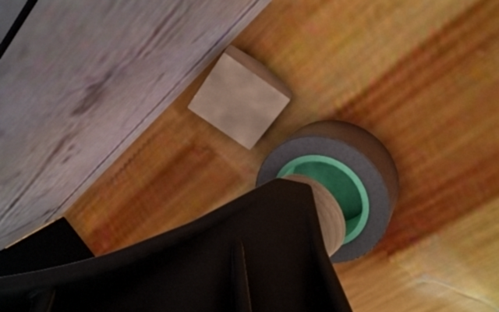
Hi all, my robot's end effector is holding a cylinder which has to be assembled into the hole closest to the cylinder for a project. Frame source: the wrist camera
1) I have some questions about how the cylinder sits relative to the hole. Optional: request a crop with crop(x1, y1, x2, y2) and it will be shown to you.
crop(220, 100, 400, 280)
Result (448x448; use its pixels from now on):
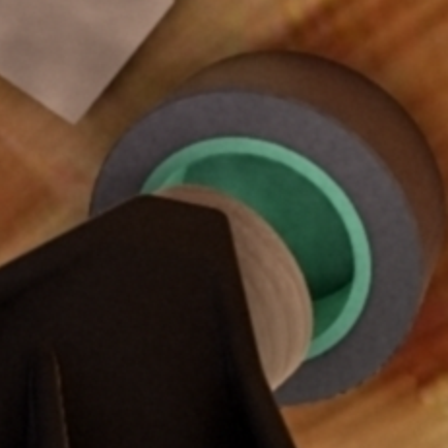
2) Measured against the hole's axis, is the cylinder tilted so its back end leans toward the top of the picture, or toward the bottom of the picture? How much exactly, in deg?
7 deg down
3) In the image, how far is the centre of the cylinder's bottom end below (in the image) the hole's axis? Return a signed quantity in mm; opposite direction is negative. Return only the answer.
-3
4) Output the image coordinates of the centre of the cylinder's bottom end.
[215, 285]
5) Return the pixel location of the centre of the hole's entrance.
[245, 255]
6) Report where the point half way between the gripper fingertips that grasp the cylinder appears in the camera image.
[135, 290]
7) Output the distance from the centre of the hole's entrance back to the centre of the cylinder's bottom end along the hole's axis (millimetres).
18
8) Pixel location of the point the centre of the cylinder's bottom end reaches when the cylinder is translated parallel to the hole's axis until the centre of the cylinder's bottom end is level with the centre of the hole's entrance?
[252, 235]
